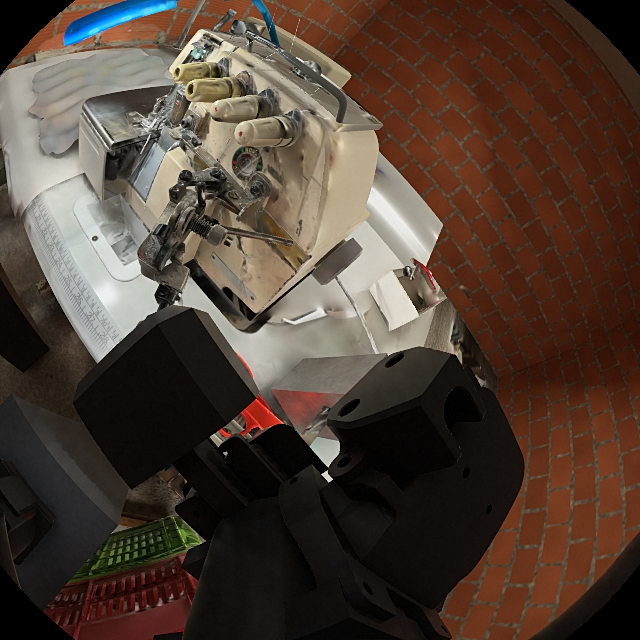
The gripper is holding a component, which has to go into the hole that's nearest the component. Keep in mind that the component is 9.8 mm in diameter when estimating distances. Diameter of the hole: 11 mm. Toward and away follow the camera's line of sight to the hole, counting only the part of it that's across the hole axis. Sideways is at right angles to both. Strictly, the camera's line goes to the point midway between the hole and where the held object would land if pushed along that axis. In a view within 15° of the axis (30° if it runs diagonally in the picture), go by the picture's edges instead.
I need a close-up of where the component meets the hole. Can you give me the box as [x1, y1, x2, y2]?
[290, 380, 390, 480]
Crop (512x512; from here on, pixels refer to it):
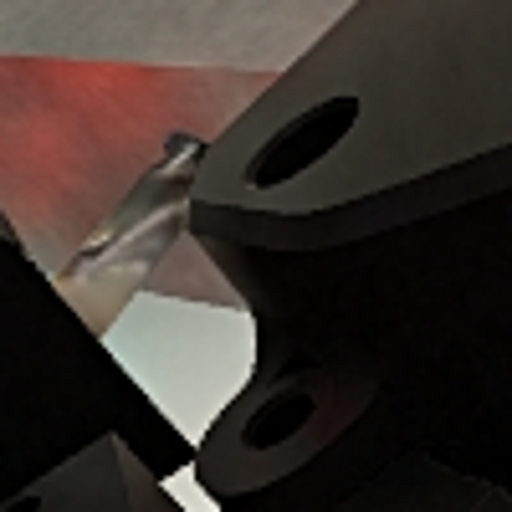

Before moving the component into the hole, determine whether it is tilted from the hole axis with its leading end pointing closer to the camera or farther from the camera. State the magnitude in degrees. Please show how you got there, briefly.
Leading end at [196, 157]
30 mm back along its center line: [96, 286]
If it were straight, that would be at [80, 295]
The difference has a component of 14.4 px closer to the camera
At about 2.98 px/mm, that's 14.4 / 2.98 = 4.8 mm
Its back end leans asin(4.8 / 30) = 9° that way, so its leading end points farther from the camera
=> Farther, 9°

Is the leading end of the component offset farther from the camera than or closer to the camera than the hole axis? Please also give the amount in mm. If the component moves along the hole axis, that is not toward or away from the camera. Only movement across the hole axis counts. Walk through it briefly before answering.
Leading end at [196, 157], hole at [195, 158]
Gap along the axis ≈ 5.9 mm
Pushed straight in, it lands at [216, 132]
Its miss has a component of 33.7 px closer to the camera
Scale that way ≈ 3.39 px/mm
Offset = 33.7 / 3.39 = 9.9 mm
=> Closer, 9.9 mm
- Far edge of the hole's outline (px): [183, 172]
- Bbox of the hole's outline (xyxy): [166, 132, 224, 184]
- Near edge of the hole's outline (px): [206, 144]
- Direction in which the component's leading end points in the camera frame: [0.47, -0.36, 0.80]
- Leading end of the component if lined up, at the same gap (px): [174, 183]
